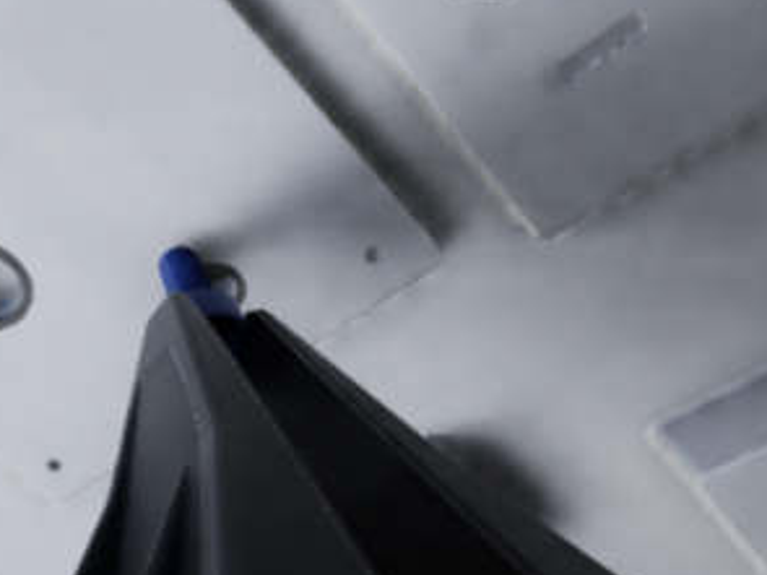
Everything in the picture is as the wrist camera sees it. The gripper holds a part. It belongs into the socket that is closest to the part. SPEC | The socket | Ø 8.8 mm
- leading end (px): (178, 263)
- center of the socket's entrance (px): (215, 290)
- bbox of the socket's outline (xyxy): [193, 271, 237, 308]
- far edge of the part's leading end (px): (179, 282)
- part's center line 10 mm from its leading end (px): (189, 289)
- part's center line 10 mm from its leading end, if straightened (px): (178, 293)
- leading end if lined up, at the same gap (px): (215, 295)
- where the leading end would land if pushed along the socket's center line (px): (178, 258)

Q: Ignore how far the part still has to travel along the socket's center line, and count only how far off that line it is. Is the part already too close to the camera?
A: Yes

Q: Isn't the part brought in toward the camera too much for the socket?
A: Yes

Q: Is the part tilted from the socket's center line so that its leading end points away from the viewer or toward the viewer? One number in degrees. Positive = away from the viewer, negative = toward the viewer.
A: +4

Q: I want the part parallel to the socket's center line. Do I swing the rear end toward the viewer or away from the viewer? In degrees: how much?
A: away, 4°

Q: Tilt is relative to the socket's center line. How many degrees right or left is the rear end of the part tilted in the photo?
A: 12° right.

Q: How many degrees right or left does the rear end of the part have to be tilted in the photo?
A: 12° left.
